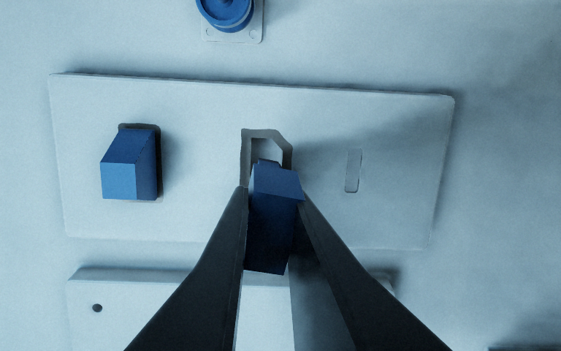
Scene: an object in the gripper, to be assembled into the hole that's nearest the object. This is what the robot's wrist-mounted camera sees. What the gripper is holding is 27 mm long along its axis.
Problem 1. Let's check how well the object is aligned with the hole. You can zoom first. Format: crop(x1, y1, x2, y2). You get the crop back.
crop(210, 110, 360, 260)
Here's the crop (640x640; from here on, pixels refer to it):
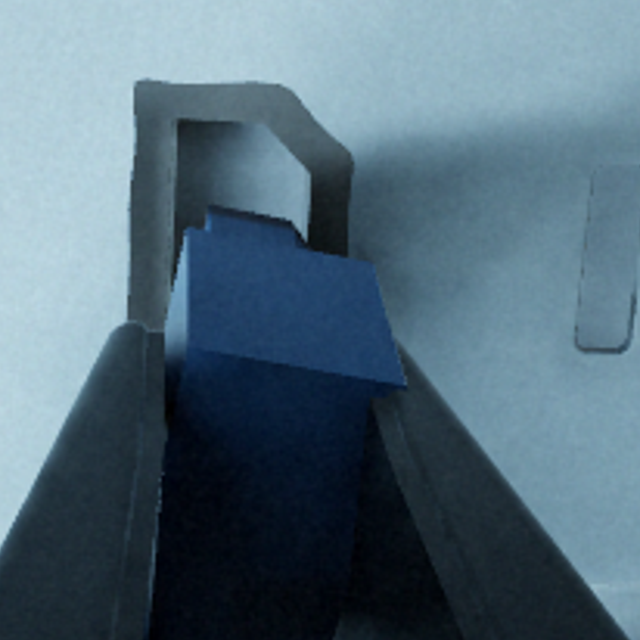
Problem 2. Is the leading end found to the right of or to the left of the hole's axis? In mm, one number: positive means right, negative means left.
0
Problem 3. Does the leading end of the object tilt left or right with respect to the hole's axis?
left
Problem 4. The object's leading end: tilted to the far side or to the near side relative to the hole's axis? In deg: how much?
7.2 degrees to the near side
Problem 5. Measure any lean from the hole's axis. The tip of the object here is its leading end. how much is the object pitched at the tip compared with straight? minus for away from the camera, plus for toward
+7.2°
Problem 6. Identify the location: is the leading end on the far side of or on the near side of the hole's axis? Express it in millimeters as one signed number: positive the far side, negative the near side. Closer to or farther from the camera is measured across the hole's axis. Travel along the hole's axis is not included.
4
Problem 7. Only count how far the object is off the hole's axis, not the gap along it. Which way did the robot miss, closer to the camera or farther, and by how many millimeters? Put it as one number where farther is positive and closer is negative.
+4 mm
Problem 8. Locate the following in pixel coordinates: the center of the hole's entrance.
[237, 249]
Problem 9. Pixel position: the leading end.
[238, 323]
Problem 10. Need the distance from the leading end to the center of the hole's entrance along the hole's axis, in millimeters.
4
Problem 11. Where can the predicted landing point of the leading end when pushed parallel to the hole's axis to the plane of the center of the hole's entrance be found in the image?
[238, 305]
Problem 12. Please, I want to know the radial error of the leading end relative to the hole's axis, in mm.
4
